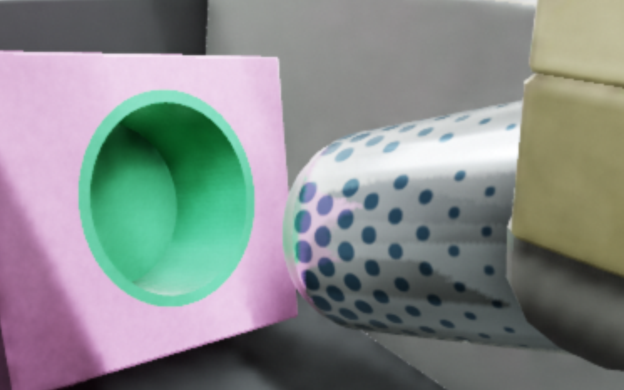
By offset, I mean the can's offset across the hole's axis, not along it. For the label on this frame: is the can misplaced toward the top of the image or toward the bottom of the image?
Bottom

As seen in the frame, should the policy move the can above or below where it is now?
Above

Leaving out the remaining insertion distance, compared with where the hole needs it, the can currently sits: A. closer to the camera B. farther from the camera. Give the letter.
B

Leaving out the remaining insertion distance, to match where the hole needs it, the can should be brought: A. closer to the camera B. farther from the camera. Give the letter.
A
